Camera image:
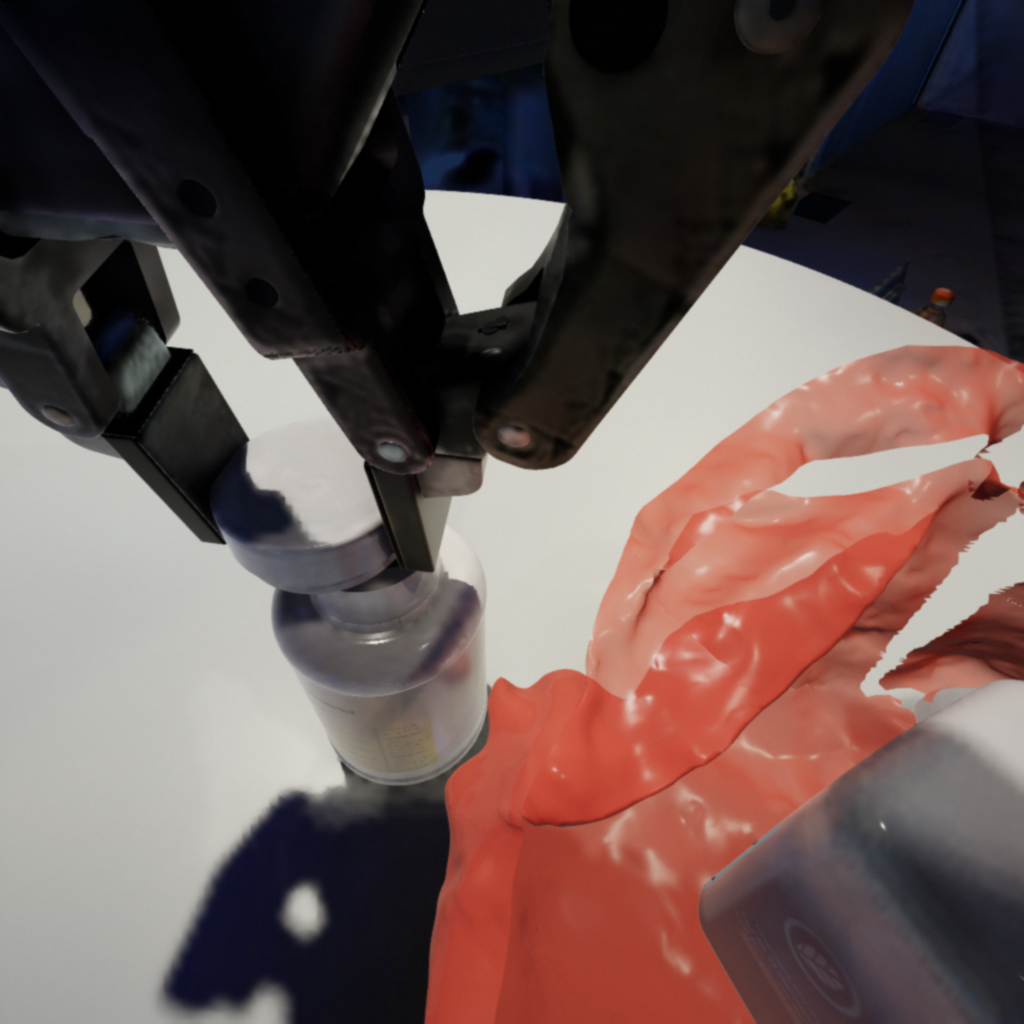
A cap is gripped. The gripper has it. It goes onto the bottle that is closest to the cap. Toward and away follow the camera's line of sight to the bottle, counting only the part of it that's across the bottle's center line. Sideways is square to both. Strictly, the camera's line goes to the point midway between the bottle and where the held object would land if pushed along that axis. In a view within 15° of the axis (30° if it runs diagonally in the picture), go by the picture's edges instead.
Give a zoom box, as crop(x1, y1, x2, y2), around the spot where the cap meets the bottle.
crop(170, 390, 560, 780)
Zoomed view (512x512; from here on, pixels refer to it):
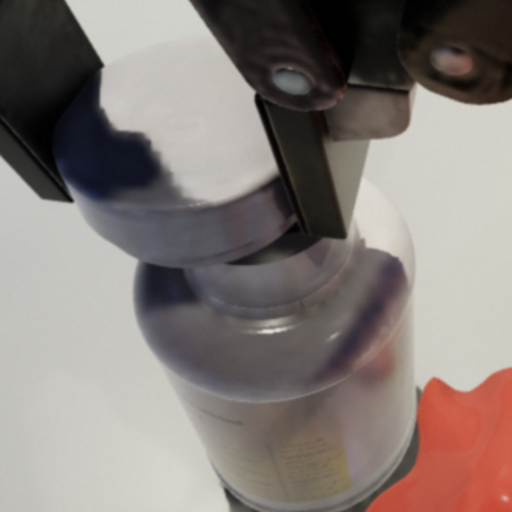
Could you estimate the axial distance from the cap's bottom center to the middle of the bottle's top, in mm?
6 mm
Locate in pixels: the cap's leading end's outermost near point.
(228, 262)
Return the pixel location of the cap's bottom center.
(208, 180)
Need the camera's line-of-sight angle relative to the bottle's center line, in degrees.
42 degrees
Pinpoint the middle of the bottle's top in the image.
(259, 192)
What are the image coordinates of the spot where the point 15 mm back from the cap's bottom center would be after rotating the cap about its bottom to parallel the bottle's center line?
(188, 116)
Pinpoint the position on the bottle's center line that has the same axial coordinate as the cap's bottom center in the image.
(254, 169)
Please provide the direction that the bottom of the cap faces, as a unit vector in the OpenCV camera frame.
[-0.04, 0.69, 0.72]
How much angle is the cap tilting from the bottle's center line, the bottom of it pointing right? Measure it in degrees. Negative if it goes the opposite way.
-1
